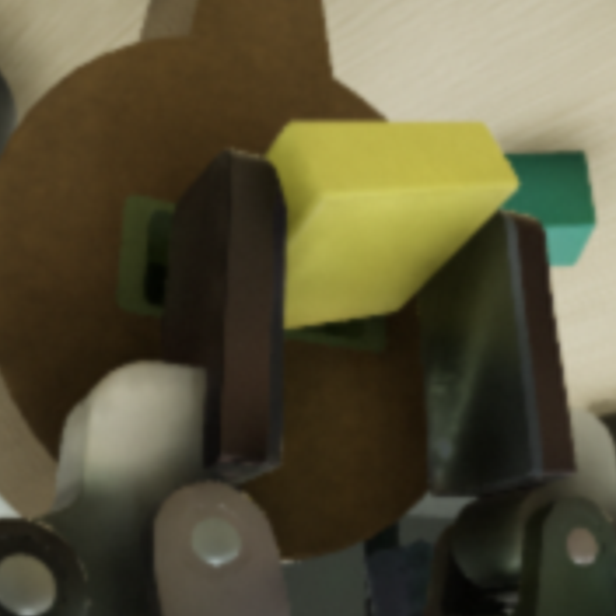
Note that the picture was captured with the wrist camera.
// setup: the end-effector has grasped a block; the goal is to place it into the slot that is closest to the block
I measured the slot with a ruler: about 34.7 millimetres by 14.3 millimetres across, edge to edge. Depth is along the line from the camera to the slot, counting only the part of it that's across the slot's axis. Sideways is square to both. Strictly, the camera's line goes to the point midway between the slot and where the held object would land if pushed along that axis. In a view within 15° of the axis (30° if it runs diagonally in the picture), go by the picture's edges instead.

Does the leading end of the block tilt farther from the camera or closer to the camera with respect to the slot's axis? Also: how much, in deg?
Closer, 8°
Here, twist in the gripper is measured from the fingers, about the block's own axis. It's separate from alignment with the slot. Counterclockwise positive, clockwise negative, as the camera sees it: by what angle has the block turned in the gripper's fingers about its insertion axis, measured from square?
18°
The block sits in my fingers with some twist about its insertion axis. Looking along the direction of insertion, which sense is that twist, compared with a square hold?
Counterclockwise
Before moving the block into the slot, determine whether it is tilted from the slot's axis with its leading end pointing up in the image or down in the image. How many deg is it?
Down, 11°
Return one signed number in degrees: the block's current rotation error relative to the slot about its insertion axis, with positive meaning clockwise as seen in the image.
-17
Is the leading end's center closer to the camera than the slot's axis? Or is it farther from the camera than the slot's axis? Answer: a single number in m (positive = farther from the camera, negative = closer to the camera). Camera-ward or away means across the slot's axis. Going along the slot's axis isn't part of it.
0.0001
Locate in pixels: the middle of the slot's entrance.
(260, 276)
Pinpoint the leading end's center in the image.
(296, 293)
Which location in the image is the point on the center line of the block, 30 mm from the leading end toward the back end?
(405, 163)
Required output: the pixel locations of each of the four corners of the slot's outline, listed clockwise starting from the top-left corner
(149, 207), (362, 252), (365, 340), (143, 303)
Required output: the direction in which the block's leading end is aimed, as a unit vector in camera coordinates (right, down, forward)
[-0.46, 0.63, 0.63]
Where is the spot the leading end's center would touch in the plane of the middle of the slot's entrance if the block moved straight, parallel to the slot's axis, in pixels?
(280, 304)
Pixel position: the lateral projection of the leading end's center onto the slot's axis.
(275, 265)
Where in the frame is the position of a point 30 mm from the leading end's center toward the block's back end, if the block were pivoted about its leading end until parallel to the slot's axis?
(416, 213)
